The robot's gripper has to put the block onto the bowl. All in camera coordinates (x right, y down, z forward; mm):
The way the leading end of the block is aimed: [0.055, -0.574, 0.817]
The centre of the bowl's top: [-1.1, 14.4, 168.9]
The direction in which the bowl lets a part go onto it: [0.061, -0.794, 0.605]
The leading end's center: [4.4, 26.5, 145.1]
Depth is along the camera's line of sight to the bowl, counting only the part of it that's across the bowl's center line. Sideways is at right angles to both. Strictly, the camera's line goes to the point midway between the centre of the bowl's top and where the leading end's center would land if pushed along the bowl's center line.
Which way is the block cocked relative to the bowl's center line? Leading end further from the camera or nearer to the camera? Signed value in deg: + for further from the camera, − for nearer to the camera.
18
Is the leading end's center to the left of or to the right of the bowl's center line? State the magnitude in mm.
6.7 mm right
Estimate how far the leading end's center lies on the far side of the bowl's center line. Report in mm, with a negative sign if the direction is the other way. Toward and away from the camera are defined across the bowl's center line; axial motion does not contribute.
-11.8
